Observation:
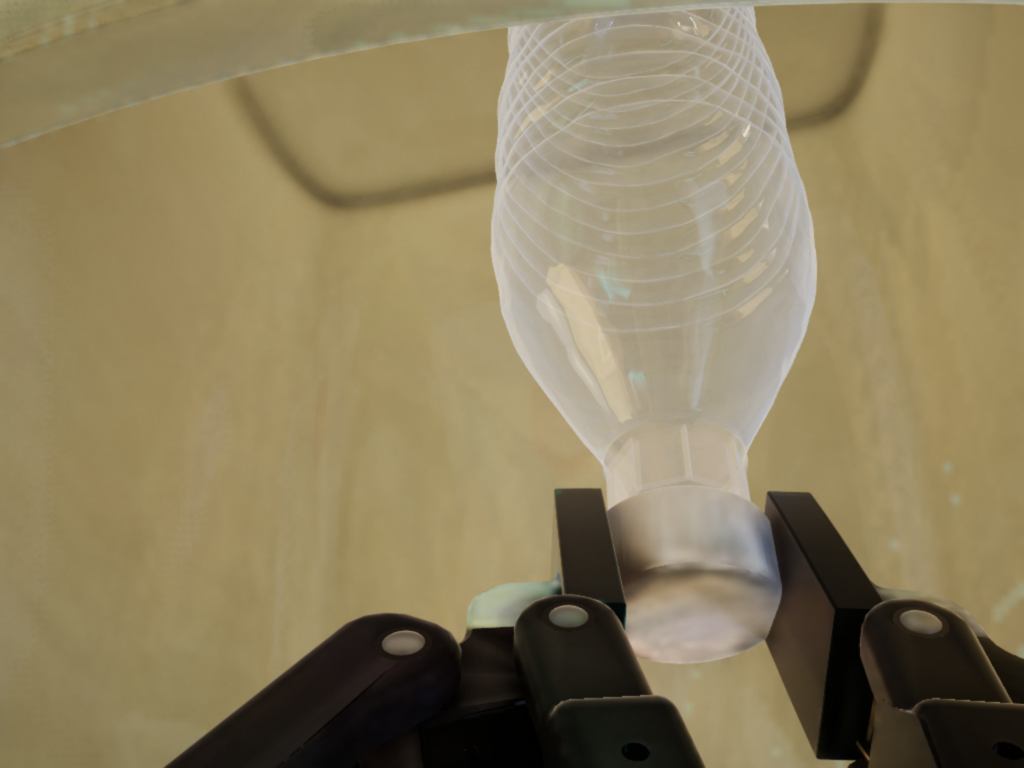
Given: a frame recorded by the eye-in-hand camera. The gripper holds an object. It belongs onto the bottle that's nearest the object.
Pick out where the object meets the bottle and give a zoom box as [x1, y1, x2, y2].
[550, 410, 820, 680]
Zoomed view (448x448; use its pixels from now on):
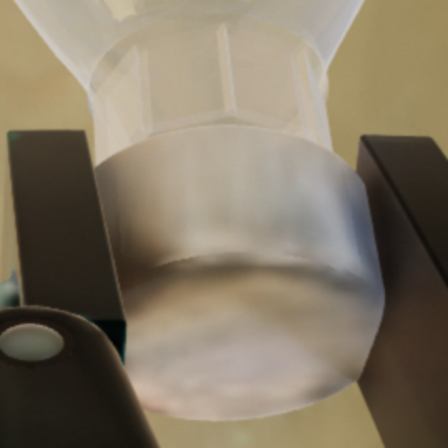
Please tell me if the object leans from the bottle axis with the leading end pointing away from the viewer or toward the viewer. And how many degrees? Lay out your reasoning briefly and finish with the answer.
Leading end at [214, 212]
10 mm back along its center line: [225, 305]
If it were straight, that would be at [224, 306]
The difference has a component of 0.1 px toward the viewer
At about 6.14 px/mm, that's 0.1 / 6.14 = 0.0 mm
Its back end leans asin(0.0 / 10) = 0° that way
Answer: 0°
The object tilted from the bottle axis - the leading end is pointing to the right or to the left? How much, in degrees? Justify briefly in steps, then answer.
Leading end at [214, 212]
10 mm back along its center line: [225, 305]
If it were straight, that would be at [224, 306]
The difference has a component of 1.2 px to the right
At about 11.4 px/mm, that's 1.2 / 11.4 = 0.1 mm
Its back end leans asin(0.1 / 10) = 1° that way, so its leading end points to the left
Answer: 1° left
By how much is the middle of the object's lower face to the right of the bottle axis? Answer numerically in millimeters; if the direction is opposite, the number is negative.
-0.5
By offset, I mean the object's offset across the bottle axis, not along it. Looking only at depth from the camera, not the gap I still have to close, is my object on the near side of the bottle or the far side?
It's on the near side.
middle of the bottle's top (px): [216, 181]
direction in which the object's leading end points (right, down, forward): [0.01, -0.73, 0.69]
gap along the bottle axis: 6.7 mm
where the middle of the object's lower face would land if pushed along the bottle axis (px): [209, 154]
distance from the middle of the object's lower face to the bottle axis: 4.4 mm
